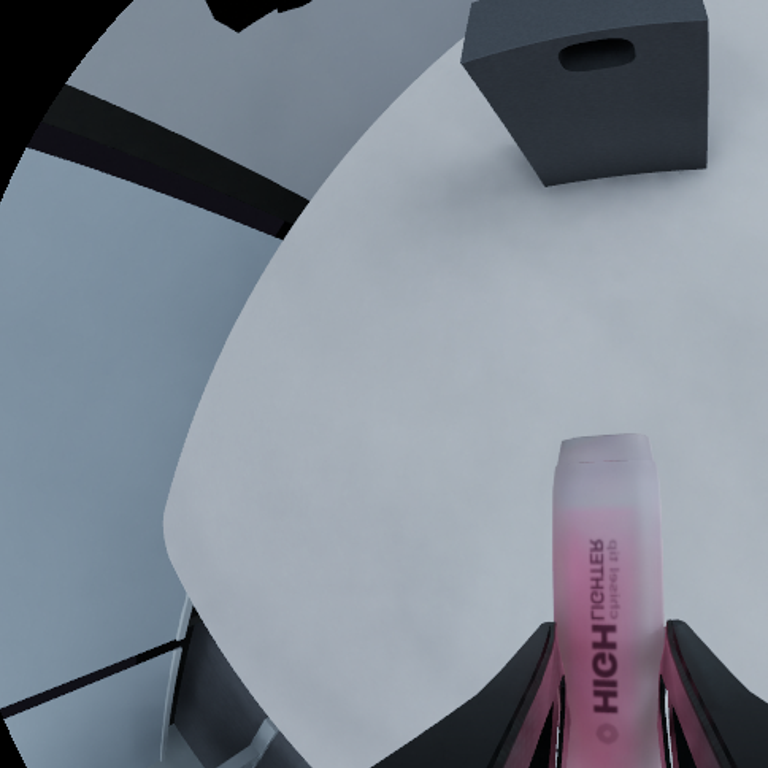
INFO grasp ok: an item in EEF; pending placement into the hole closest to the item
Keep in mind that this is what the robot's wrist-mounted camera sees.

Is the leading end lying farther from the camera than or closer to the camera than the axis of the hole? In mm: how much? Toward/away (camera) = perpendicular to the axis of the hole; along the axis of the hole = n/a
Closer, 16 mm

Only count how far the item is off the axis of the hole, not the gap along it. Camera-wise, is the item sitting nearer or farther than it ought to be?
nearer

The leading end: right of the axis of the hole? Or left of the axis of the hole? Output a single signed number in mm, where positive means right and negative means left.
-3

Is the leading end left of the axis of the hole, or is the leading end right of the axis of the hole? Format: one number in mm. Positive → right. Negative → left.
-3

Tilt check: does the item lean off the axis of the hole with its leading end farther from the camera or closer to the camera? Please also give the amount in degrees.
Farther, 13°

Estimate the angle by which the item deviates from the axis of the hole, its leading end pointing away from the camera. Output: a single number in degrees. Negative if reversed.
13

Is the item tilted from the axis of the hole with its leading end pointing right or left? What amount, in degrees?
Right, 1°

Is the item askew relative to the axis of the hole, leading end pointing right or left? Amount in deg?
Right, 1°

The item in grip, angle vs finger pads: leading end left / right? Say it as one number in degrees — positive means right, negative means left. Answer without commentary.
0

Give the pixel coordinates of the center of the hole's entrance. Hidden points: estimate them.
x=597, y=55

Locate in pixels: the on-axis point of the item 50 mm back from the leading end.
x=609, y=658

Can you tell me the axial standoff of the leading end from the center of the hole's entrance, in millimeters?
133 mm

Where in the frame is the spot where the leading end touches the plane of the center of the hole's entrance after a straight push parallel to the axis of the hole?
x=586, y=24

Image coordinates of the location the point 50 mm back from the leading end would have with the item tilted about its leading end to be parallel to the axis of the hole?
x=615, y=641
